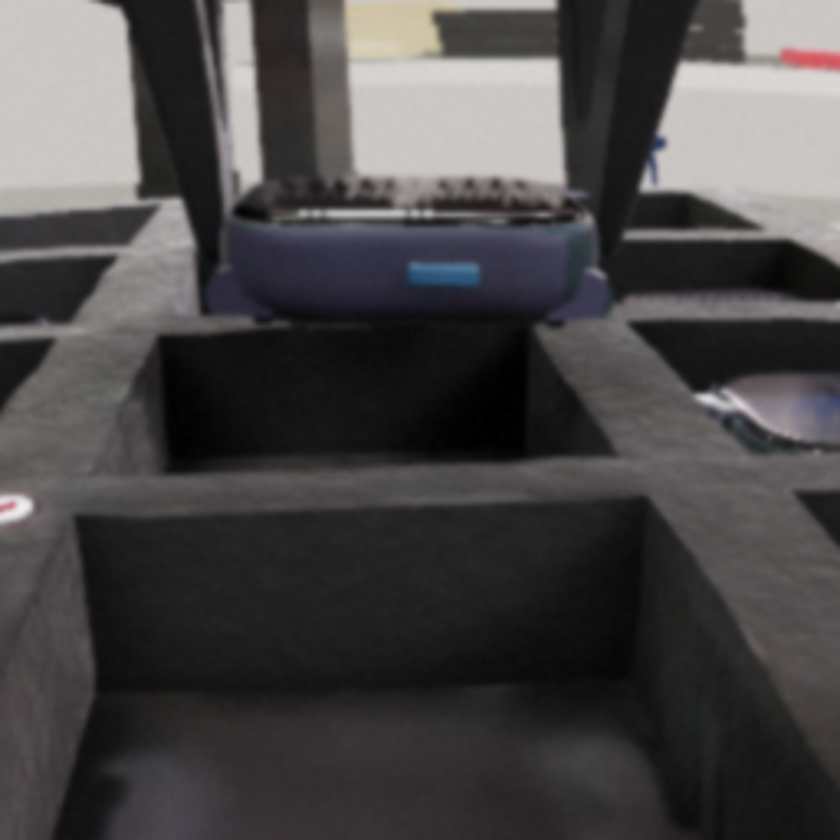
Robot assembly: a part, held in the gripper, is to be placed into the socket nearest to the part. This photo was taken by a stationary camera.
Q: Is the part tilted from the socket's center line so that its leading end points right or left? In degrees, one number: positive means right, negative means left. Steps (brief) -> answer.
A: Leading end at (407, 303)
10 mm back along its center line: (407, 226)
If it were straight, that would be at (406, 225)
The difference has a component of 1.8 px right
At about 7.93 px/mm, that's 1.8 / 7.93 = 0.2 mm
Its upper end leans asin(0.2 / 10) = 1° that way, so its leading end points left
Answer: -1
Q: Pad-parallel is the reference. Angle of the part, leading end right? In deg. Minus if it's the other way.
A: 0
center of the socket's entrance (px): (348, 385)
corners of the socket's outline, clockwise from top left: (156, 334), (529, 322), (625, 464), (84, 478)
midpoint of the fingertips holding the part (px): (408, 247)
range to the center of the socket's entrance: 15.0 cm
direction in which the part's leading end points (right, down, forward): [0.06, 0.93, 0.37]
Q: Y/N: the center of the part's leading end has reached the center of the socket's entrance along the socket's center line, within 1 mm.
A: no
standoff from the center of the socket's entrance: 10.5 mm
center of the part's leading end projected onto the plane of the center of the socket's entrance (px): (409, 381)
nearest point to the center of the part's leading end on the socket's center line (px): (346, 307)
